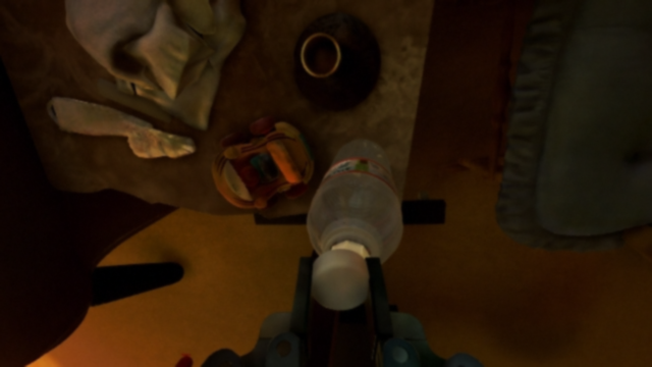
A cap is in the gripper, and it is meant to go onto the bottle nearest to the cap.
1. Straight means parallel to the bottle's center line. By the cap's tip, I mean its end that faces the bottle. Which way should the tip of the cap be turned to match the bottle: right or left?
Right
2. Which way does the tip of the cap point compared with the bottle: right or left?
Left
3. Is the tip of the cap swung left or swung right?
It's swung left.
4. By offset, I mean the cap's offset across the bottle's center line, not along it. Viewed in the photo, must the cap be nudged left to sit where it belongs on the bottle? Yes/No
No
